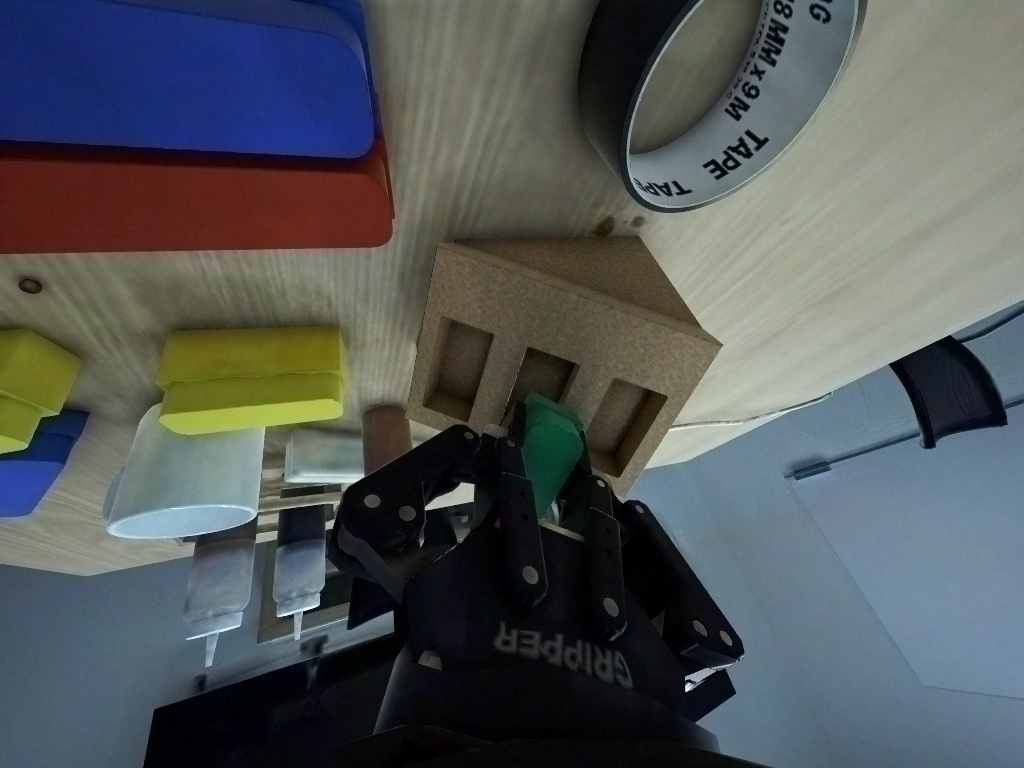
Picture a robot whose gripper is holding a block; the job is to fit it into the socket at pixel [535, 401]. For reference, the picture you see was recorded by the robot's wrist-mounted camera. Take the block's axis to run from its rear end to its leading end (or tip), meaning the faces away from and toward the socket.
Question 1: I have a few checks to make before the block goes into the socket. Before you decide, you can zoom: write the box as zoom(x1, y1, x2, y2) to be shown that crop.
zoom(440, 280, 680, 520)
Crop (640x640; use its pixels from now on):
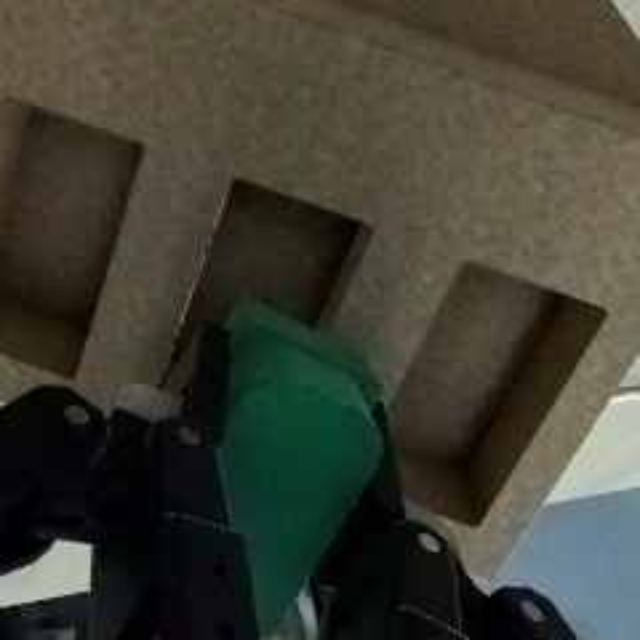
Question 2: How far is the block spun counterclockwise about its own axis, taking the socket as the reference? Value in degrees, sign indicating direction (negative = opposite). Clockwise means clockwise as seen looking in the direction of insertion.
-9.5
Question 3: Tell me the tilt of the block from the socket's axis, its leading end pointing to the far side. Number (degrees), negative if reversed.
+12.8
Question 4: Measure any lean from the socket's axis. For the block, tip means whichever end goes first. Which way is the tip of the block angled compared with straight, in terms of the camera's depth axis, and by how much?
Away from the camera, 12.8°
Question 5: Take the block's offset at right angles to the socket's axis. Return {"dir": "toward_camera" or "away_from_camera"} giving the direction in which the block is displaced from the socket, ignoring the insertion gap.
{"dir": "away_from_camera"}
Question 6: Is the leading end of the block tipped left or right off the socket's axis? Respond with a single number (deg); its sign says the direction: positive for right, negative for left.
-9.1
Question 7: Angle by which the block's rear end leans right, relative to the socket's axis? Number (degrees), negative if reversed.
+9.1
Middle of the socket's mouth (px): (254, 324)
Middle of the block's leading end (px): (236, 444)
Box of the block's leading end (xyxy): [110, 292, 368, 584]
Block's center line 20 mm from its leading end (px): (243, 486)
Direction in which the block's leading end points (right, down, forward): [-0.02, -0.24, 0.97]
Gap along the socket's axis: 14.2 mm
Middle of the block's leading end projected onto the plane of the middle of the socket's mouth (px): (244, 410)
